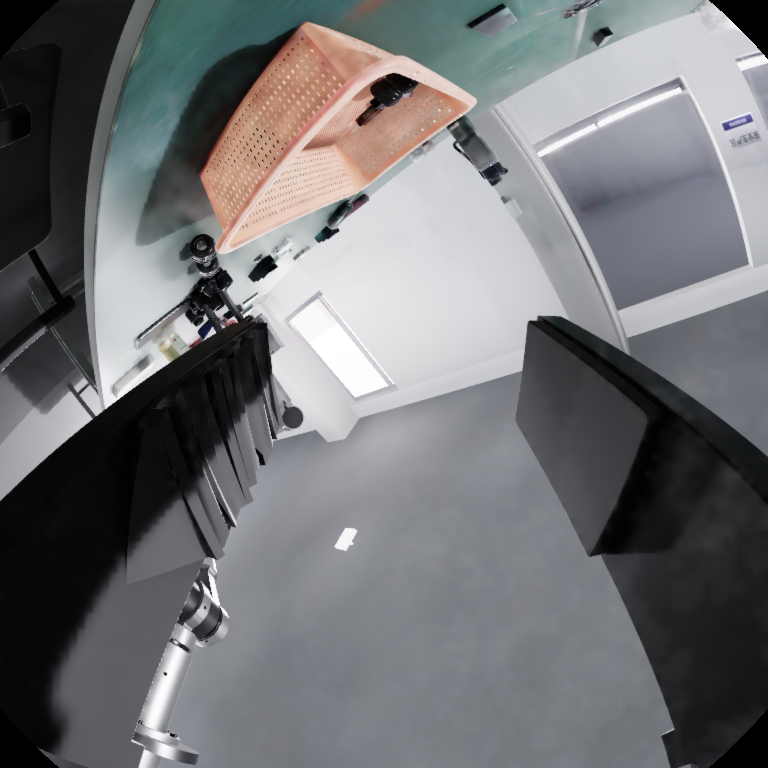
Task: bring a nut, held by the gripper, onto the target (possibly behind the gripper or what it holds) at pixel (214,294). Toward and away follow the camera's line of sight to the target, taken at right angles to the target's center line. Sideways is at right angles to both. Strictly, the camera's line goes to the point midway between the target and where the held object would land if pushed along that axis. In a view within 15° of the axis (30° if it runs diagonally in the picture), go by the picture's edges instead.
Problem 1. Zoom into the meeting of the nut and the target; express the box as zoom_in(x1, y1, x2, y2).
zoom_in(150, 260, 250, 360)
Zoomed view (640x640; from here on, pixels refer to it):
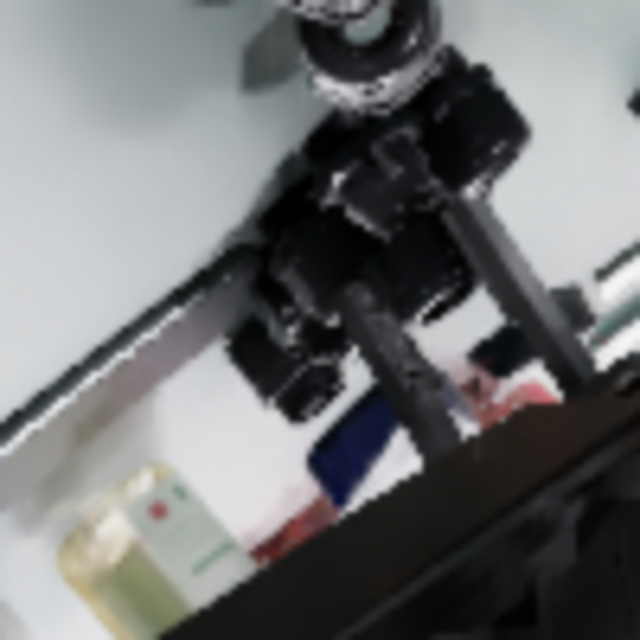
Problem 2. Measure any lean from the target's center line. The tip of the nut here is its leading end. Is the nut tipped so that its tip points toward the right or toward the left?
Its tip points toward the right.
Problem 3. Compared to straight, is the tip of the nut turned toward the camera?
No
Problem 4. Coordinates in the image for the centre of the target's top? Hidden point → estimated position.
(415, 219)
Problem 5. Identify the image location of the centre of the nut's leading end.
(409, 240)
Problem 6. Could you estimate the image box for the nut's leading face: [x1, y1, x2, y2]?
[362, 206, 456, 275]
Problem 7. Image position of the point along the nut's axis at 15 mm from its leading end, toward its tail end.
(431, 276)
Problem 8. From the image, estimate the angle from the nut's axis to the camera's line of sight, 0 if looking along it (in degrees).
74
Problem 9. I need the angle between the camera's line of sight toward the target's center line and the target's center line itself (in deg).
80
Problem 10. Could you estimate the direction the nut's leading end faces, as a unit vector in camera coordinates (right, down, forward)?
[-0.55, -0.81, -0.20]
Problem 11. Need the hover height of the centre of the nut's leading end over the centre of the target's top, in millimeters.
5.2
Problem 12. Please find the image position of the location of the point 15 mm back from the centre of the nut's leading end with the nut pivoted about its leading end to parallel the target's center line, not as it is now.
(436, 273)
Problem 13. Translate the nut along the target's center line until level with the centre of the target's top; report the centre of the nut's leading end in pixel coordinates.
(400, 229)
